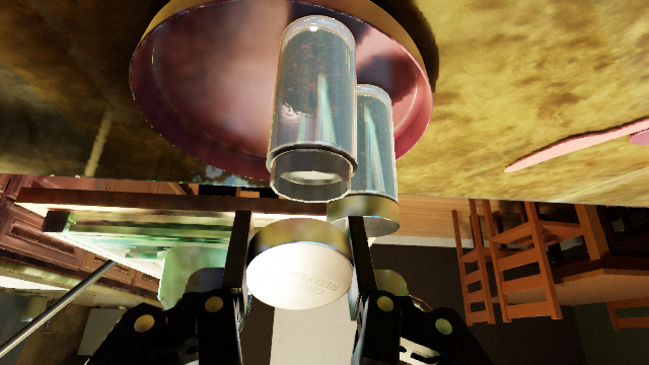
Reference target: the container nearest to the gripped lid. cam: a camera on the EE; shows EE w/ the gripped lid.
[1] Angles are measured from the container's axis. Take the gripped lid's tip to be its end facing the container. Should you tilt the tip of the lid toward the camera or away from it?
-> toward
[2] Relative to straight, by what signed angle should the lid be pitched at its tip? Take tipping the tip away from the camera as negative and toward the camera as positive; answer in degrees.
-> +28°
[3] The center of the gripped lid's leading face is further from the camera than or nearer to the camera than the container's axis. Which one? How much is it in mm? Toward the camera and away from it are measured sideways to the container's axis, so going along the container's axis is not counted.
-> Nearer, 2 mm
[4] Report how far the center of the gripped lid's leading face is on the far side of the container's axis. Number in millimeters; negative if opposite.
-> -2
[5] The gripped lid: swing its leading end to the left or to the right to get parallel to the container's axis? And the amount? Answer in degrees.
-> Right, 3°
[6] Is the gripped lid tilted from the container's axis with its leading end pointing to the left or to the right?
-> Left
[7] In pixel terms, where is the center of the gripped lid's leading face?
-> (300, 254)
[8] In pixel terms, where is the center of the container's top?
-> (310, 187)
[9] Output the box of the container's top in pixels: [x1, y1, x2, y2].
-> [269, 169, 350, 202]
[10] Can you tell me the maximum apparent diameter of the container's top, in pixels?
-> 81 px
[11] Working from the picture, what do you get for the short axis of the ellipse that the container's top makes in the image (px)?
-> 33 px
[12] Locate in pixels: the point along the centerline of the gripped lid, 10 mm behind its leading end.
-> (300, 274)
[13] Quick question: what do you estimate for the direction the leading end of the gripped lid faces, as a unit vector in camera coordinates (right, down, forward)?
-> [-0.06, -0.61, 0.79]
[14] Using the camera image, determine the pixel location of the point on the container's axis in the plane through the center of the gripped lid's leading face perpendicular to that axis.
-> (307, 255)
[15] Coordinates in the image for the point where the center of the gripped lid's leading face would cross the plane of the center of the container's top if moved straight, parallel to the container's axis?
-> (304, 186)
